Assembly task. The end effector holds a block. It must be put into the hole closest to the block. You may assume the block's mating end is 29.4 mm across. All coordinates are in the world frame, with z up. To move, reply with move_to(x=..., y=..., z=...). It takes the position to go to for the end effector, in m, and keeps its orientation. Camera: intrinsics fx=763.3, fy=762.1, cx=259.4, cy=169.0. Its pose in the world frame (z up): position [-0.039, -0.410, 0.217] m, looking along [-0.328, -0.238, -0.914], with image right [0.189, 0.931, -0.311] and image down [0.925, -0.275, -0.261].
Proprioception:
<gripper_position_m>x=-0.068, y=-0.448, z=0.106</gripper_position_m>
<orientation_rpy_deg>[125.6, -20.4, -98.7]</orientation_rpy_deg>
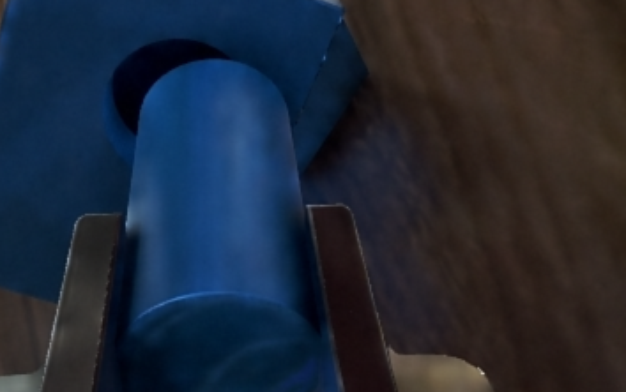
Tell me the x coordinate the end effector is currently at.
-0.068
